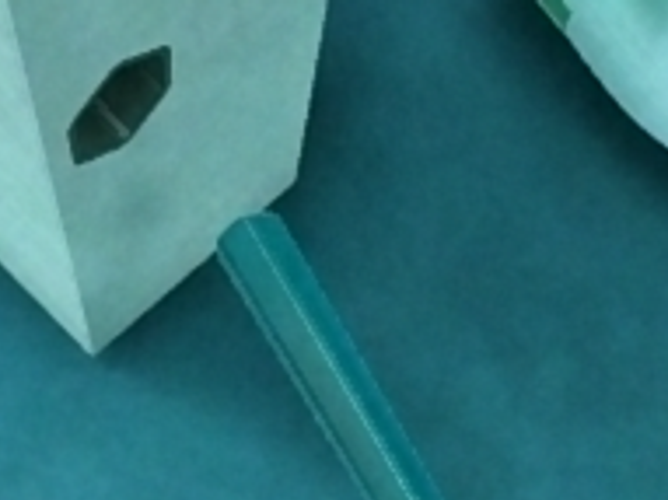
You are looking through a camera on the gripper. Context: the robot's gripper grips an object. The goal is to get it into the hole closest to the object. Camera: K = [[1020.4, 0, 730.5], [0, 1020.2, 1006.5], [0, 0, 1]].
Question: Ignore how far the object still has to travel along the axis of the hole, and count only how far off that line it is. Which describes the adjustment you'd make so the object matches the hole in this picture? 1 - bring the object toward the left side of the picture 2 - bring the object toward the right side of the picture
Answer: 1

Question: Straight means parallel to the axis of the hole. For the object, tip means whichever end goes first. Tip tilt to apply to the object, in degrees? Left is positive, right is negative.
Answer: +12°

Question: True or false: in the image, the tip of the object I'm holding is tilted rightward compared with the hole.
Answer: True

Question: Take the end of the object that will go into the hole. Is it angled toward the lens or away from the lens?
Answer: Away from the lens

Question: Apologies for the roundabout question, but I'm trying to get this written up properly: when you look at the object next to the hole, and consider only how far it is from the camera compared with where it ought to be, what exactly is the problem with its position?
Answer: It's too far from the camera
